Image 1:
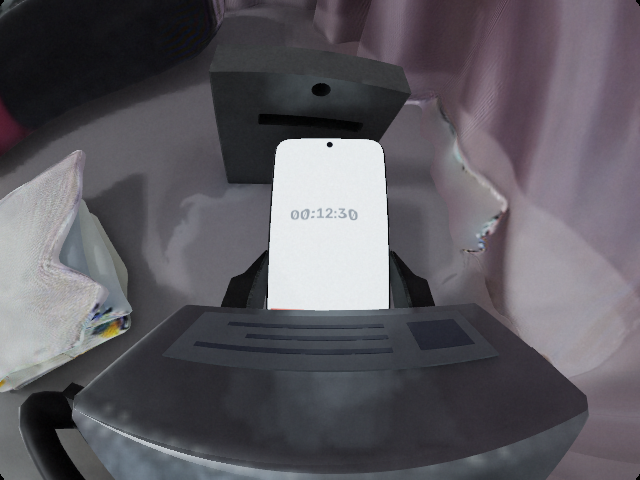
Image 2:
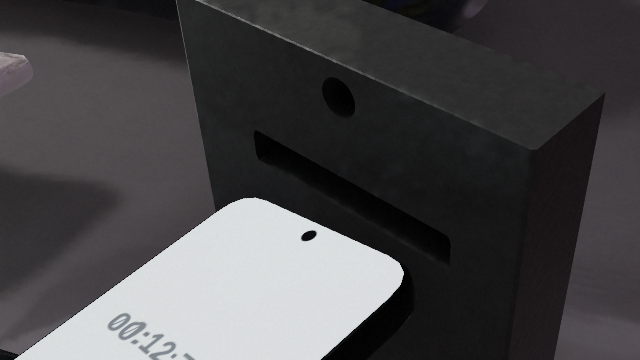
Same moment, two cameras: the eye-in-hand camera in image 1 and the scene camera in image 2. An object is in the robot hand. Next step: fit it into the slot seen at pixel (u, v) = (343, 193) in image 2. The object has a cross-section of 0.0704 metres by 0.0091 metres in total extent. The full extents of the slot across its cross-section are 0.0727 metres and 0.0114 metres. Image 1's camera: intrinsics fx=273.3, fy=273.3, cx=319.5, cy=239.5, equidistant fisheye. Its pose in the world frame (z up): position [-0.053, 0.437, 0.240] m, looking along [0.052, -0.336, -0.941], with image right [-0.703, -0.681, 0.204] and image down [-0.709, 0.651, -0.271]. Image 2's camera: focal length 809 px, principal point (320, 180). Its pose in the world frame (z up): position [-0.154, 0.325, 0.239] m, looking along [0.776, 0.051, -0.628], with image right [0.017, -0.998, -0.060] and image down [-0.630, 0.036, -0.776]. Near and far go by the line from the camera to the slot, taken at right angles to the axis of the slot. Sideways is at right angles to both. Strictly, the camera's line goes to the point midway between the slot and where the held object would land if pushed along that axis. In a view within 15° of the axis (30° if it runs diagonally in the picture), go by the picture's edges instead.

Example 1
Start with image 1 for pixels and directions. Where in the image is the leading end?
(329, 140)
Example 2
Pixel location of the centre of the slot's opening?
(311, 122)
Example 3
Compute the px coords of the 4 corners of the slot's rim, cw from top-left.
(258, 113), (364, 123), (359, 132), (257, 124)
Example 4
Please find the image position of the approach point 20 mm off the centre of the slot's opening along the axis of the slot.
(312, 145)
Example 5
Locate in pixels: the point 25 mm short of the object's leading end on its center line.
(329, 174)
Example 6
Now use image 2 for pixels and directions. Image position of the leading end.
(331, 236)
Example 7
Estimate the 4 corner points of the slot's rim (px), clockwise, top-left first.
(252, 128), (451, 237), (449, 270), (256, 158)
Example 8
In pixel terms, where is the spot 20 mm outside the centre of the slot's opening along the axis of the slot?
(291, 231)
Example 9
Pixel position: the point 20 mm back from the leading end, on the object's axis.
(273, 283)
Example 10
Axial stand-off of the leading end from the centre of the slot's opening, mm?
16.4 mm
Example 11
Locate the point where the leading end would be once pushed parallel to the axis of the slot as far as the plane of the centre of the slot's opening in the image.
(373, 204)
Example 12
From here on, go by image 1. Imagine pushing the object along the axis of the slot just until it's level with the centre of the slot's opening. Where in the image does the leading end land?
(328, 121)
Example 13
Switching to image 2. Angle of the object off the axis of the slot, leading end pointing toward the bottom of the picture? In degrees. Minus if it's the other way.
-2
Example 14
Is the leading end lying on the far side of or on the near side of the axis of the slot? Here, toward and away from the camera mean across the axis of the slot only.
Near side
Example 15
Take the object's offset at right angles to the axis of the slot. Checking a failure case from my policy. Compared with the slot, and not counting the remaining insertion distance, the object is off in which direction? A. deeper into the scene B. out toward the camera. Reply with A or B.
B
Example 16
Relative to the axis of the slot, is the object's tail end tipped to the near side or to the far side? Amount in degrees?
6° to the far side
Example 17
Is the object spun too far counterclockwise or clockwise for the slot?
Counterclockwise
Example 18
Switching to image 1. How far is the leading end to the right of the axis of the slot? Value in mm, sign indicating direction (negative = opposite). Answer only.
11.4
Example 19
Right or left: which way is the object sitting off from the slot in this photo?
right
